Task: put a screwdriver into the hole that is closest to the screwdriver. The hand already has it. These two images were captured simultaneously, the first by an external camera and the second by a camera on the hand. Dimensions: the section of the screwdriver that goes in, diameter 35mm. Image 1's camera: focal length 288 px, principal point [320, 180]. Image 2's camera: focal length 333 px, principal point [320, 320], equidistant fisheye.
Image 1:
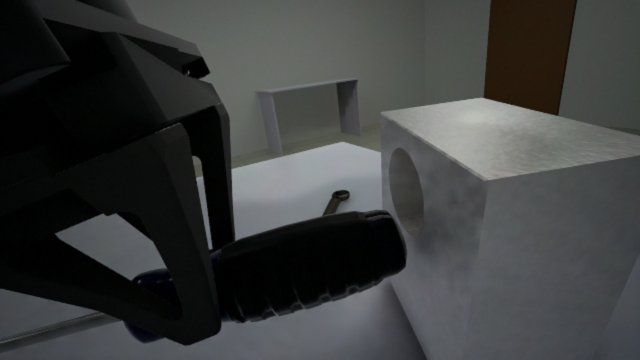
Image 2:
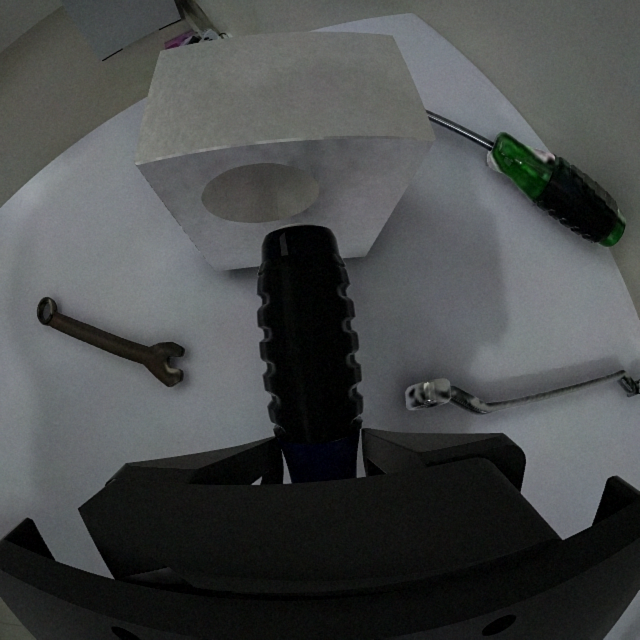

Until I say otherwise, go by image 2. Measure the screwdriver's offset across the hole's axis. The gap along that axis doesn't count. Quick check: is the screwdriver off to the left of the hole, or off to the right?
It's off to the right.
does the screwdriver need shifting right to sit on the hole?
no
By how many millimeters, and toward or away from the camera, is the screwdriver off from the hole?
14.8 mm away from the camera.
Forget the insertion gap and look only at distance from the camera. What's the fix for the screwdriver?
Move it toward the camera.
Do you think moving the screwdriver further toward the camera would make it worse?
No
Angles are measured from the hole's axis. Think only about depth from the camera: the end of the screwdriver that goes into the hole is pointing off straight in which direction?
Toward the camera
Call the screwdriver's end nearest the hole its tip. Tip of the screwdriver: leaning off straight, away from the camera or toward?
Toward
